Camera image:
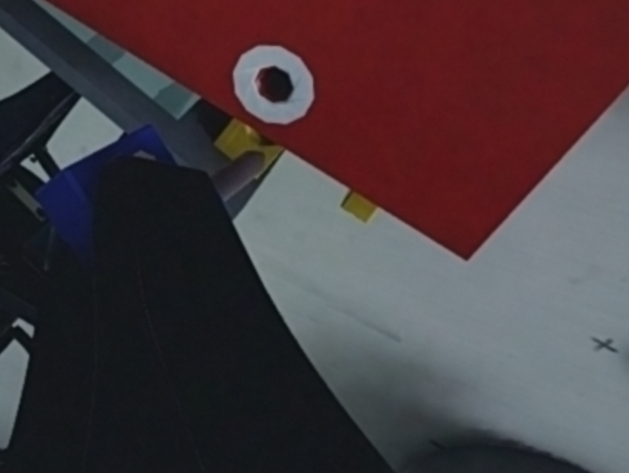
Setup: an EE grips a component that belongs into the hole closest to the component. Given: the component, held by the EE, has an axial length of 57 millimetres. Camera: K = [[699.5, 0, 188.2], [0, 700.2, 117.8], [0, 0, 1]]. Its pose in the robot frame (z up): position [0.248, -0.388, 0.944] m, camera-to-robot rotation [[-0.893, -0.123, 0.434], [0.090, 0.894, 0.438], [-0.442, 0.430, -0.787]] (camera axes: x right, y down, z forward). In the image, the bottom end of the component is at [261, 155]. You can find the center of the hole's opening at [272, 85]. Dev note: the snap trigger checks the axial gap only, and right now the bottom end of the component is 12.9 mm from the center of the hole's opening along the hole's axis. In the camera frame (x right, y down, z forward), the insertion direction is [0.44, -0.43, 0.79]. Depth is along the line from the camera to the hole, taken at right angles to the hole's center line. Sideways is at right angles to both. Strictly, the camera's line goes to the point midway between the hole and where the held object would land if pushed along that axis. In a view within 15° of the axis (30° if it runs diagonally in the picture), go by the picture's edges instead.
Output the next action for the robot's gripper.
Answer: Swing the component's rear end 9° to the right and 2° further from the camera, pivoting on its leading end. Move the component 8.4 mm to the left and 8.6 mm nearer to the camera. Then slide it straight in.
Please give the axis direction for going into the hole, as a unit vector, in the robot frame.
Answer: [0.00, 0.00, -1.00]
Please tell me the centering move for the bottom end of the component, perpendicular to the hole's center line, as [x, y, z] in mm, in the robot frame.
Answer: [1.6, -11.9, 0.0]
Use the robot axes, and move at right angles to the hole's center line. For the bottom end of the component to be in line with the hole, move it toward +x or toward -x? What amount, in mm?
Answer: 1.6 mm +x
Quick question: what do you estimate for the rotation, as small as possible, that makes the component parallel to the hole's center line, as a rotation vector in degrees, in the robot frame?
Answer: [-7, -6, 0]
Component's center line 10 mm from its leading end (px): [240, 171]
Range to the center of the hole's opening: 16.8 cm
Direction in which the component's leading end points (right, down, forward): [0.54, -0.30, 0.79]
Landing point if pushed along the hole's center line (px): [280, 130]
